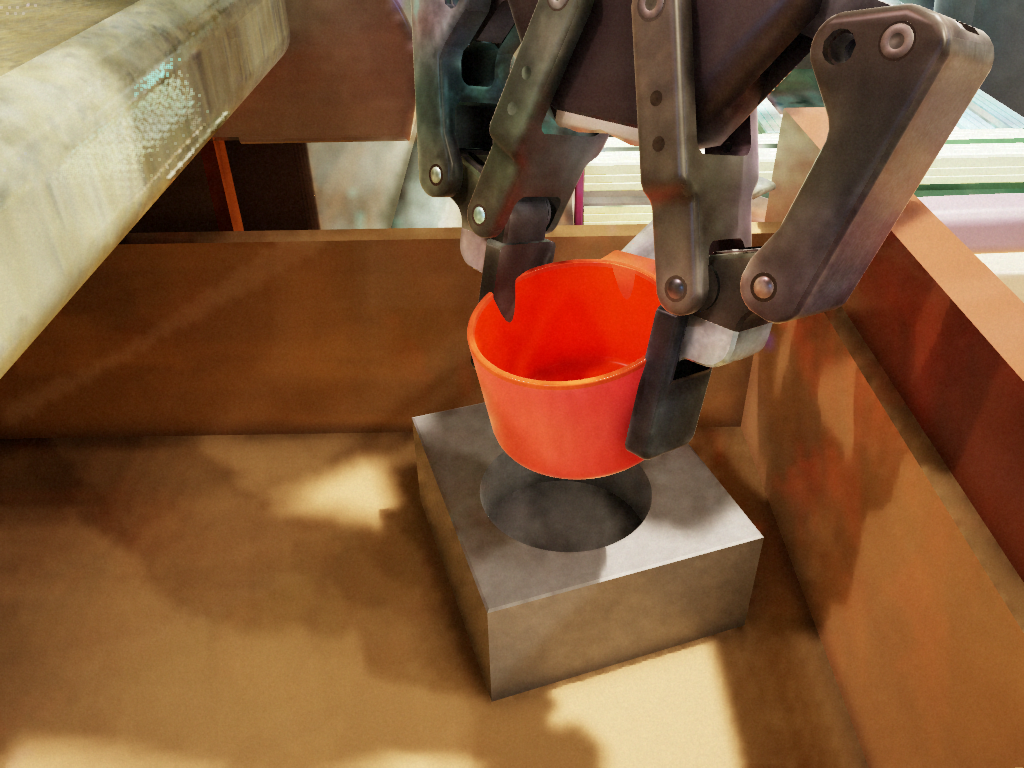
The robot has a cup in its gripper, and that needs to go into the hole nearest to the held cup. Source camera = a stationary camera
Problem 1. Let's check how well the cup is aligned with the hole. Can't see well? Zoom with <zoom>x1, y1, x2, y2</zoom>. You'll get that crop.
<zoom>230, 148, 850, 768</zoom>
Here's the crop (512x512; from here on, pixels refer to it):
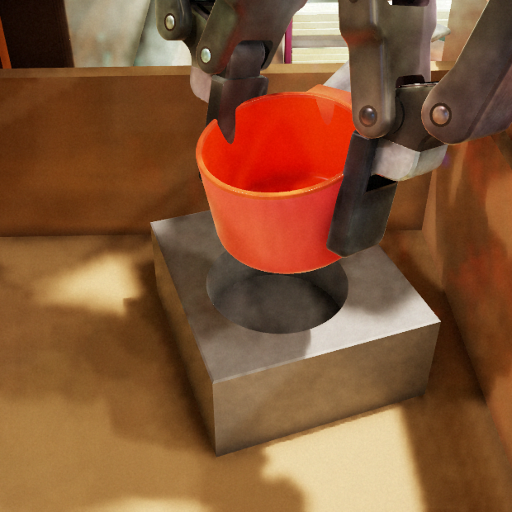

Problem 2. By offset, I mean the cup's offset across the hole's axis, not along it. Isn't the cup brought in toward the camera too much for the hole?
Yes

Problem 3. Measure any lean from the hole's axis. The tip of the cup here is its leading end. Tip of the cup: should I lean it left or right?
Left.

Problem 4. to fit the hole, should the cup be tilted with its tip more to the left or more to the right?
left

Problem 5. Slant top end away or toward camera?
away

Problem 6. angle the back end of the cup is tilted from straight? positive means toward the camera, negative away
+6°

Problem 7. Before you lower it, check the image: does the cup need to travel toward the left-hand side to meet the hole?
Yes
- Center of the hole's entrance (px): (277, 281)
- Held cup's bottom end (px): (293, 223)
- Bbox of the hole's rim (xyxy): [206, 237, 348, 333]
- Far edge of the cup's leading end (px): (293, 177)
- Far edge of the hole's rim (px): (279, 237)
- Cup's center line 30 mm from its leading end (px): (283, 152)
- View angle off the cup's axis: 47 degrees

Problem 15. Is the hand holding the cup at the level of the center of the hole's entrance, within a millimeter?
No
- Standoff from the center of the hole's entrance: 41.3 mm
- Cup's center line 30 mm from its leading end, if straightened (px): (296, 146)
